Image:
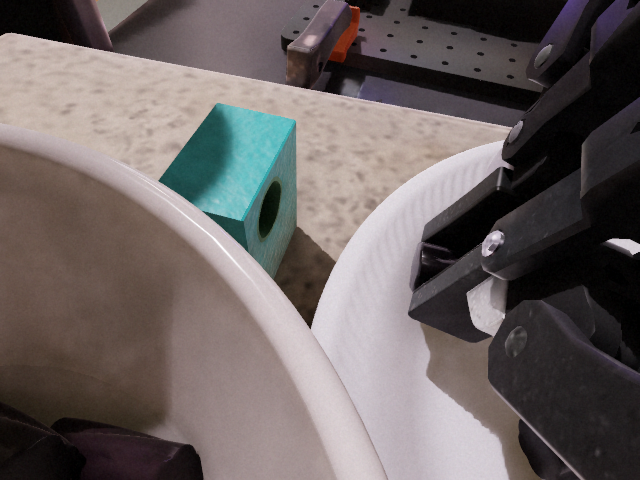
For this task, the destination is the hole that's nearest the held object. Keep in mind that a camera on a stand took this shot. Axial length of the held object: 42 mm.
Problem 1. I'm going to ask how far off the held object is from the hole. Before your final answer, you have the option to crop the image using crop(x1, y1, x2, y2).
crop(220, 110, 510, 400)
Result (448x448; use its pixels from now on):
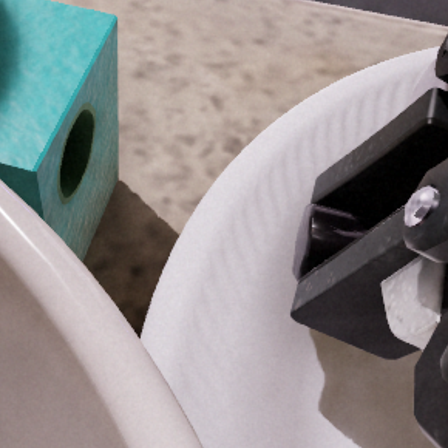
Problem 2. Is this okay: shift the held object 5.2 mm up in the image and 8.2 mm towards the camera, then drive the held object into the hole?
Yes. It's already straight, so go ahead.
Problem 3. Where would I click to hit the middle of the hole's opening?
(77, 154)
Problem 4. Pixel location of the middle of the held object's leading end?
(297, 239)
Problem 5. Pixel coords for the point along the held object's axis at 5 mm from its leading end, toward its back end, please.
(324, 247)
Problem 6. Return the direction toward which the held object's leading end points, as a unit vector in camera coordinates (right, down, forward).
[-0.96, -0.27, 0.12]
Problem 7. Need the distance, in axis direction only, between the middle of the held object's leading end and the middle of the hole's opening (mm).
42.6
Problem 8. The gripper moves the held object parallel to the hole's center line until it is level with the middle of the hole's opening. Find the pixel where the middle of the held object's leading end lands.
(81, 183)
